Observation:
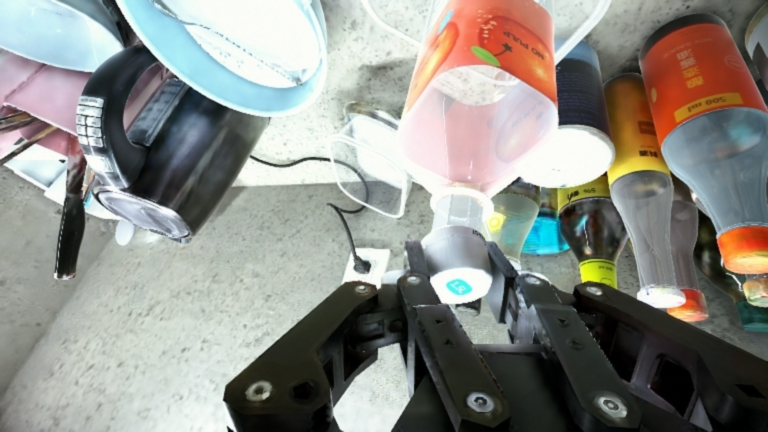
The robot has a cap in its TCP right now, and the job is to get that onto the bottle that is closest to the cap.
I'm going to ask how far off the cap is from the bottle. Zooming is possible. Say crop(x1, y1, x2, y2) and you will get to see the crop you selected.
crop(360, 170, 510, 320)
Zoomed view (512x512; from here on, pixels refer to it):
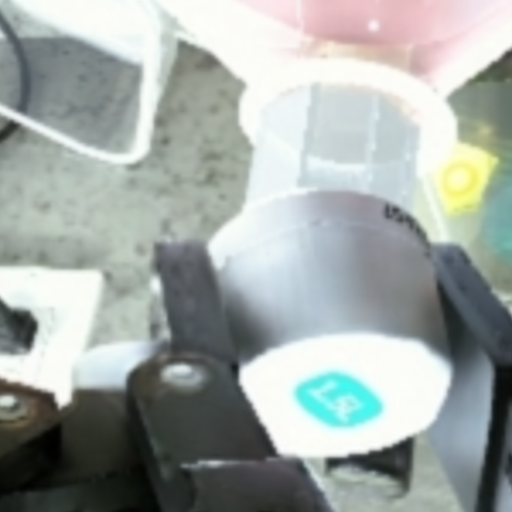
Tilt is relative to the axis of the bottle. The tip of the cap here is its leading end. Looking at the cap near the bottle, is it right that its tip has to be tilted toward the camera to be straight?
Yes
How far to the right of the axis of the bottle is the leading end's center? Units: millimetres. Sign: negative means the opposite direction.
-0.7
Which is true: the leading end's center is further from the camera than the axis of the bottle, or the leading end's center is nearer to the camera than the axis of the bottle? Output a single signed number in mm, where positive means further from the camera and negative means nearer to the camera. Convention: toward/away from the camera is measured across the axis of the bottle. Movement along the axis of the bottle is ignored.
-7.7
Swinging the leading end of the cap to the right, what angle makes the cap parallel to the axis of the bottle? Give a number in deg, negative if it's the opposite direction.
14
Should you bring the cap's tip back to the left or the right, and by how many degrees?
The right, 14°
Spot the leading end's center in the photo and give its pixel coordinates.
(314, 263)
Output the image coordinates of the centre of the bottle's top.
(323, 232)
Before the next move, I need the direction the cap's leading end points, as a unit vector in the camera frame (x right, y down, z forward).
[0.00, -0.72, 0.69]
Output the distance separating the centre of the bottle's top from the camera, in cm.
17.9 cm
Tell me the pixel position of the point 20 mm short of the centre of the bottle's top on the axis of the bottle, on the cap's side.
(306, 357)
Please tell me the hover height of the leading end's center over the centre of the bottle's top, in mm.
9.2 mm
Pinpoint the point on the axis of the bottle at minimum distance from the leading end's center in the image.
(315, 288)
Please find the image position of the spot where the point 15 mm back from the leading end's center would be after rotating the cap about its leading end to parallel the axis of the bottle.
(300, 363)
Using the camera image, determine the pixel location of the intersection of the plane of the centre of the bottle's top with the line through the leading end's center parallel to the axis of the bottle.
(322, 206)
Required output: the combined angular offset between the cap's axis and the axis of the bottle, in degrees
18 degrees
